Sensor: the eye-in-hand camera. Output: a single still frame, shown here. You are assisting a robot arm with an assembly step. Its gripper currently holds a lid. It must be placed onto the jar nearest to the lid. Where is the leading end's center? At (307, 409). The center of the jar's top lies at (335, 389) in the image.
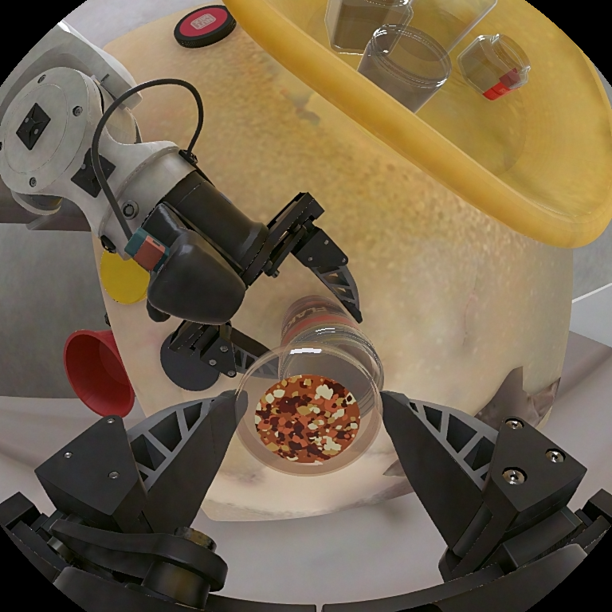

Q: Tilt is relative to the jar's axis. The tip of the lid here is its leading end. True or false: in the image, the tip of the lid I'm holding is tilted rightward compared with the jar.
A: True
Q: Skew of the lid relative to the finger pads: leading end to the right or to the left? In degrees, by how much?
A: 0 degrees
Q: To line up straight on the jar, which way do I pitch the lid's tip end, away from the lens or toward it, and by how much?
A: Toward the lens, 7°
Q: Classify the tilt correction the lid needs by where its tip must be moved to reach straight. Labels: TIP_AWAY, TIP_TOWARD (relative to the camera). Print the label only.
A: TIP_TOWARD
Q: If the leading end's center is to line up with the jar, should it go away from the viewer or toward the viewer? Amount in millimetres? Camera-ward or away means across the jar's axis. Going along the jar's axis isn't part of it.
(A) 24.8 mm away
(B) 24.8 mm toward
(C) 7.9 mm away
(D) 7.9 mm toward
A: C
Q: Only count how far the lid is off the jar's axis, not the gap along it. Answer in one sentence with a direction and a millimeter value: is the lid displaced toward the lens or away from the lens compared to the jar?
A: It is displaced 7.9 mm toward the lens.
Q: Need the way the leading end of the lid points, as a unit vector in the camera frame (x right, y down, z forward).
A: [0.00, -0.09, 1.00]
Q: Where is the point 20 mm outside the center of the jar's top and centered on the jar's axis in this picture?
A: (341, 409)
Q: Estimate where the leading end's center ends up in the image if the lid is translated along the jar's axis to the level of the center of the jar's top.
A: (304, 383)
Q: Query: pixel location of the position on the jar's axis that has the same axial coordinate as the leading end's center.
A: (343, 415)
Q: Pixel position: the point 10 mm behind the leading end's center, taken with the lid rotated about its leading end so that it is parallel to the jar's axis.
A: (308, 423)
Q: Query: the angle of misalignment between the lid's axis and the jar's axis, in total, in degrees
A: 8 degrees
